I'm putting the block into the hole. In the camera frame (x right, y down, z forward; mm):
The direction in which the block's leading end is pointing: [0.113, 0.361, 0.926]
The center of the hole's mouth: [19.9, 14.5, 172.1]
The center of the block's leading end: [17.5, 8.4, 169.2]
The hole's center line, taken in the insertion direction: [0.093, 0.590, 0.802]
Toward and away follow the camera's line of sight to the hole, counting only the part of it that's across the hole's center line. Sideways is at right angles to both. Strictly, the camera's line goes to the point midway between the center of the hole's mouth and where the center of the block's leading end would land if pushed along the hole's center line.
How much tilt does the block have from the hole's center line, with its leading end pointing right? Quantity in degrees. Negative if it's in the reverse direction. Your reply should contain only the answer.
0
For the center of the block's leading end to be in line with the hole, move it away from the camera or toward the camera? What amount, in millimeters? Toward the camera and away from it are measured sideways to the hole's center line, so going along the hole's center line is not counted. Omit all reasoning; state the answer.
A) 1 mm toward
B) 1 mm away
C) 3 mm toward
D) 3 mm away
C
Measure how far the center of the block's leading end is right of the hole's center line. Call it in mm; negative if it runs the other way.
-2
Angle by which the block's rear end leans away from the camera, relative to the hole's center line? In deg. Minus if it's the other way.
-15
